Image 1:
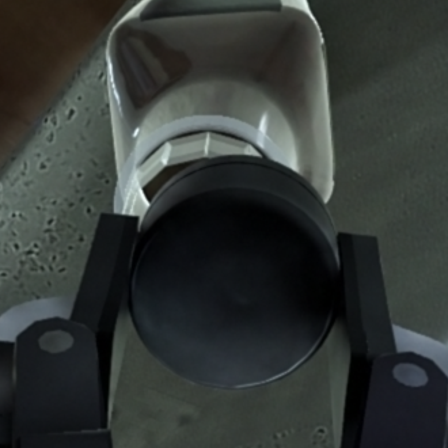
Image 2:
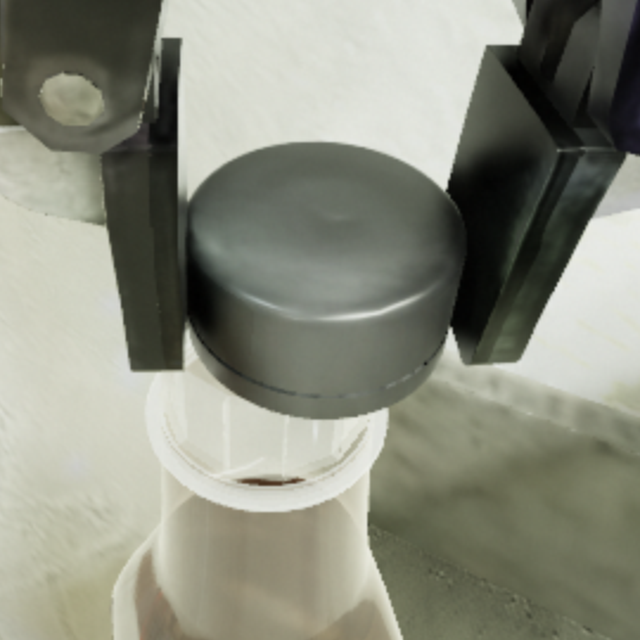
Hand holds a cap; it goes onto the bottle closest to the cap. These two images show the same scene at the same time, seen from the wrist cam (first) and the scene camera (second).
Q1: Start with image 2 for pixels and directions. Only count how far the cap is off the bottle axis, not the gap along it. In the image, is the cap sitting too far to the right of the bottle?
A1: Yes
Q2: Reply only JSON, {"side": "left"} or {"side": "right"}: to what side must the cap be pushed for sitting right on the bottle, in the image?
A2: {"side": "left"}
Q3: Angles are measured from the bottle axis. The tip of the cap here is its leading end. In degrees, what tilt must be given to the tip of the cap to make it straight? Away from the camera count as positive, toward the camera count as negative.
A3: -5°
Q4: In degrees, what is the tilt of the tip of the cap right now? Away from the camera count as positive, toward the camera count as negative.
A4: +5°
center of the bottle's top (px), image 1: [203, 234]
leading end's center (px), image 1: [237, 249]
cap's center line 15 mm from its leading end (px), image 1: [235, 287]
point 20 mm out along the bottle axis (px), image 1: [197, 274]
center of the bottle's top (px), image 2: [269, 323]
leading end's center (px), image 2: [316, 310]
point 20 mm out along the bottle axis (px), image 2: [273, 210]
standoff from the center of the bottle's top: 0.3 cm
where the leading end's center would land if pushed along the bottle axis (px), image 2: [314, 327]
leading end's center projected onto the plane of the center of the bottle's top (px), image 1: [237, 243]
